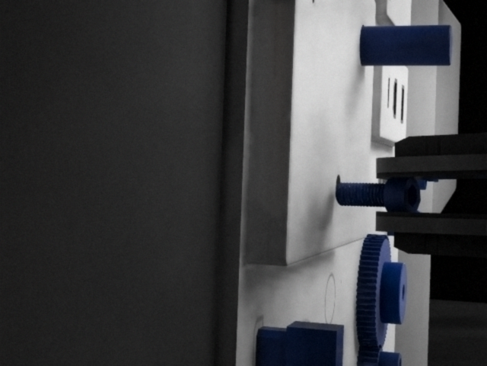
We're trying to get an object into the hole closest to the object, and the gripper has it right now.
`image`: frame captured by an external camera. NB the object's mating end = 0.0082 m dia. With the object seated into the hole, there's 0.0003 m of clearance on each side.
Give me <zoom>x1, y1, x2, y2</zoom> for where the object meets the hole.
<zoom>320, 140, 440, 260</zoom>
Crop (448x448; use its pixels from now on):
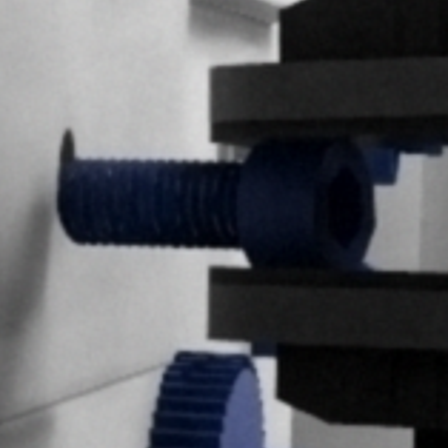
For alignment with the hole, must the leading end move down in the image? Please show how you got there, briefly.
Leading end at (77, 201), hole at (67, 175)
Gap along the axis ≈ 2.9 mm
Pushed straight in, it lands at (47, 200)
Its miss has a component of 25.3 px down in the image
Scale that way ≈ 10.32 px/mm
Offset = 25.3 / 10.32 = 2.5 mm
Final answer: No
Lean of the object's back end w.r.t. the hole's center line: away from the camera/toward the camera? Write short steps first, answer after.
If it were straight, the object would be seen about 79° from end-on
It's seen about 60° from end-on
Its back end leans 79 - 60 = 19° toward the camera, so its leading end points away from the camera
Final answer: Toward
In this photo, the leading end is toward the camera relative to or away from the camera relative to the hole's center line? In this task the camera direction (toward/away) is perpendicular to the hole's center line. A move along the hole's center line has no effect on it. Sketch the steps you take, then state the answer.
Leading end at (77, 201), hole at (67, 175)
Gap along the axis ≈ 2.9 mm
Pushed straight in, it lands at (47, 200)
Its miss has a component of 18.8 px toward the camera
Scale that way ≈ 1.95 px/mm
Offset = 18.8 / 1.95 = 9.6 mm
Final answer: Toward
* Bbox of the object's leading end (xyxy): [54, 157, 99, 245]
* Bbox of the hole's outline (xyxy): [58, 130, 75, 220]
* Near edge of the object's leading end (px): (54, 200)
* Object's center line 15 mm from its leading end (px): (218, 204)
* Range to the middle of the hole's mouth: 32.9 cm
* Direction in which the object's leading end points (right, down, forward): [-0.80, -0.01, 0.59]
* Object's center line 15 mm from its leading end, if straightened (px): (235, 207)
